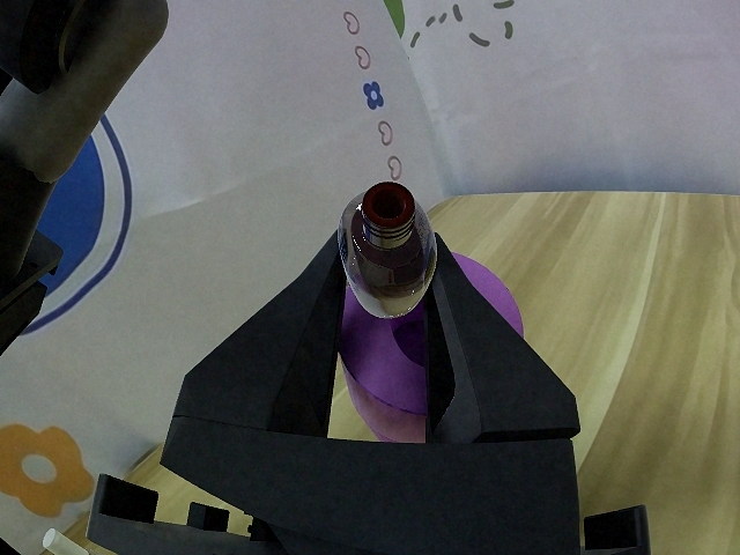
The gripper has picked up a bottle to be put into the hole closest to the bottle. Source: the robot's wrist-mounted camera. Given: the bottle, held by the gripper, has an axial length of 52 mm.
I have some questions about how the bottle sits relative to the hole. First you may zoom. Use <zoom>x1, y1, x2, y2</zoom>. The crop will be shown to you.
<zoom>140, 60, 580, 500</zoom>
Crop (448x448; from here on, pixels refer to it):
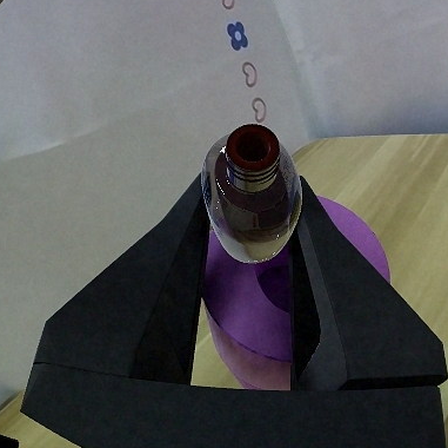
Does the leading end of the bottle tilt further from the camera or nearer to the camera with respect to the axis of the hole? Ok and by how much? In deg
further, 17.9 degrees
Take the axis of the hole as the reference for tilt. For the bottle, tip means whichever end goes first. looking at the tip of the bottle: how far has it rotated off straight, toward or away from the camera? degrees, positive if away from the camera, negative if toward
+17.9°
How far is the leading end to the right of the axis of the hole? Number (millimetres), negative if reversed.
-17.9
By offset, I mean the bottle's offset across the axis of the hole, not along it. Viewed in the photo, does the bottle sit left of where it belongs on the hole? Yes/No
Yes
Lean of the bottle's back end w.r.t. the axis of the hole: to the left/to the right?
right
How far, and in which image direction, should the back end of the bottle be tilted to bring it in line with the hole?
2.7° to the left
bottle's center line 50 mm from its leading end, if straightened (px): [250, 102]
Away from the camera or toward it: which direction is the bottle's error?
Away from the camera.
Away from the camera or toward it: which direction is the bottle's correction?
Toward the camera.
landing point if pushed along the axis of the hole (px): [249, 231]
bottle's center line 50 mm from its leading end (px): [252, 151]
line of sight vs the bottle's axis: 18.1 degrees
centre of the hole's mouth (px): [296, 266]
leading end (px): [249, 219]
